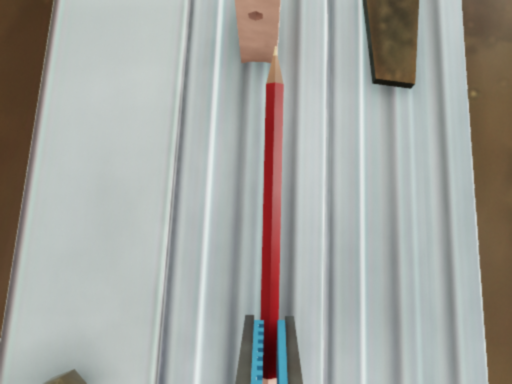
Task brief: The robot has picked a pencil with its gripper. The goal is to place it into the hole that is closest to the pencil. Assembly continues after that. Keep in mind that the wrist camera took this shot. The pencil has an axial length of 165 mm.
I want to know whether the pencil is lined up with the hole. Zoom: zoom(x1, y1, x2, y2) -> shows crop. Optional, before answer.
zoom(190, 0, 330, 140)
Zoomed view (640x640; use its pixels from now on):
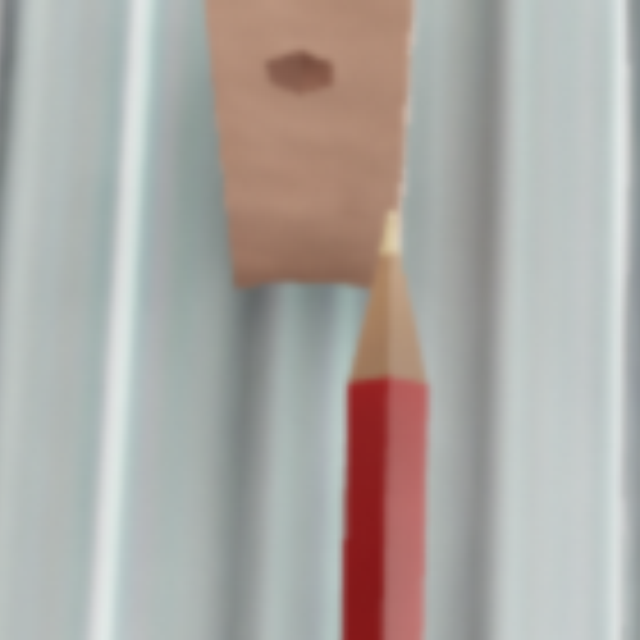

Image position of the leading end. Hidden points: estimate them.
(391, 211)

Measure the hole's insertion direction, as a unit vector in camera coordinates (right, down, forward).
[0.05, -0.98, 0.19]

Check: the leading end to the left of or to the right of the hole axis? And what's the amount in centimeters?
right, 0.9 cm

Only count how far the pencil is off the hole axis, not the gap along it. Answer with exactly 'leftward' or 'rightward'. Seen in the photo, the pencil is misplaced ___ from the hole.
rightward

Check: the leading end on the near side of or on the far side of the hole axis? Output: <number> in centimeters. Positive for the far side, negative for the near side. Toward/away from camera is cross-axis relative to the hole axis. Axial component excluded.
-0.1

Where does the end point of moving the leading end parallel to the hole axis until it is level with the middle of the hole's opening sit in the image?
(397, 73)

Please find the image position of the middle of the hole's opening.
(299, 73)

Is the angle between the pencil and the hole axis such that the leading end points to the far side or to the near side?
near side

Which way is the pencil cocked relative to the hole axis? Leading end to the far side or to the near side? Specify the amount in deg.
near side, 9 deg

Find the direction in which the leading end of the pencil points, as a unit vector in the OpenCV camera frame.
[0.02, -1.00, 0.03]

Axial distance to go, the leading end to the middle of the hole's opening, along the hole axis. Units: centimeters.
1.4 cm

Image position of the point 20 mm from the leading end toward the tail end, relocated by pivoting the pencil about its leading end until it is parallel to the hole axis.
(382, 422)
